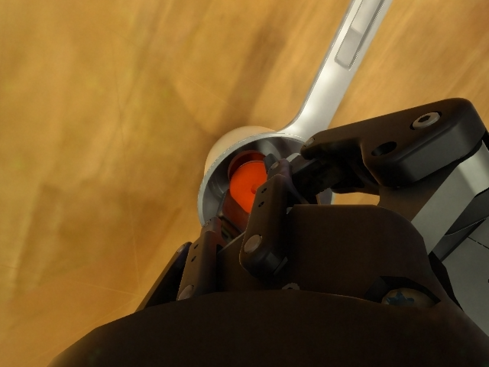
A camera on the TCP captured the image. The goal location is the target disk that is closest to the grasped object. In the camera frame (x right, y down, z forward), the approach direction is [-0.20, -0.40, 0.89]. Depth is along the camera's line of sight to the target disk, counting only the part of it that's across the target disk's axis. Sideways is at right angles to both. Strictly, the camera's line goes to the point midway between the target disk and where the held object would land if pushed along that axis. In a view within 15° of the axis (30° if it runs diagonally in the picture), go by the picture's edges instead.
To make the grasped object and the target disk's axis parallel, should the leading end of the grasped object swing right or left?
left

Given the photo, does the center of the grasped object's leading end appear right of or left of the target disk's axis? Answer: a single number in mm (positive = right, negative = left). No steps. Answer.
-0.7

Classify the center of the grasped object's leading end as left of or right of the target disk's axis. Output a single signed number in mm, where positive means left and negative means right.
0.7

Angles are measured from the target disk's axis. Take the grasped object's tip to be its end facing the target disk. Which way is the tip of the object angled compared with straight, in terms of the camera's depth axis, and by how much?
Away from the camera, 18.7°

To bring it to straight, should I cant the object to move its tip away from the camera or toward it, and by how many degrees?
Tip toward the camera, 18.7°

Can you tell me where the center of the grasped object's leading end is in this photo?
[257, 185]

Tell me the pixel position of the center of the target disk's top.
[252, 175]

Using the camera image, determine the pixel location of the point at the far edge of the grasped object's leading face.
[268, 207]

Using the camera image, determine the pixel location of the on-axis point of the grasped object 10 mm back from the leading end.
[256, 189]

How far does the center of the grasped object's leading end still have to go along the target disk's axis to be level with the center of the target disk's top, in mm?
18.2 mm

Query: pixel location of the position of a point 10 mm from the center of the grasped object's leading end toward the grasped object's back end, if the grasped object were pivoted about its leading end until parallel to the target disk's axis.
[260, 191]
